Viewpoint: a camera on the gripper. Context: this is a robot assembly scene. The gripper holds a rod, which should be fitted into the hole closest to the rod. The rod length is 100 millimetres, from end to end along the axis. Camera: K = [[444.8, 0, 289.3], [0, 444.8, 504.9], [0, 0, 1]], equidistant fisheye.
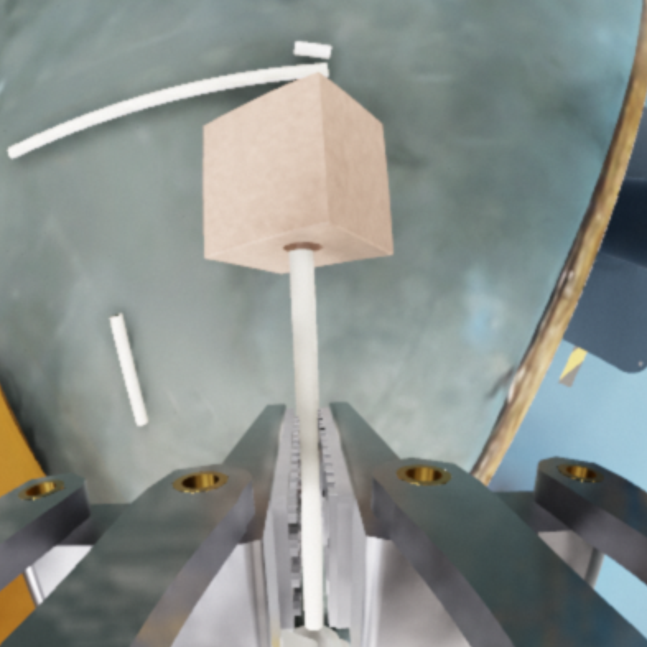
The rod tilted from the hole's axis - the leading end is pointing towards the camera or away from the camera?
towards
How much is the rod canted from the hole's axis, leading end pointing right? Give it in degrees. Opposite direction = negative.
0
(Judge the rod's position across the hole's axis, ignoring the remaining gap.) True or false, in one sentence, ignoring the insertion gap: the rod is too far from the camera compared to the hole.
False, it is not too far from the camera.
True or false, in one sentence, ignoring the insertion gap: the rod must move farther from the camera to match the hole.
True, it must move farther from the camera.
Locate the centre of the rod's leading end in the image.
(301,251)
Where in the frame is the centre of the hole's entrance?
(302,247)
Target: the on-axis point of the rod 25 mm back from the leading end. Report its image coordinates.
(305,358)
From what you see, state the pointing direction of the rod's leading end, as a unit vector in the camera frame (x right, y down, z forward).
[-0.05, -0.91, -0.40]
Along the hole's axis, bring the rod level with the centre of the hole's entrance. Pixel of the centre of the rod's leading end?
(300,240)
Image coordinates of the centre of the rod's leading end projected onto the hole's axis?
(303,257)
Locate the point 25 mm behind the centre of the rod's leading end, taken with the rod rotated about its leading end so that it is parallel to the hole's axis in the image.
(305,359)
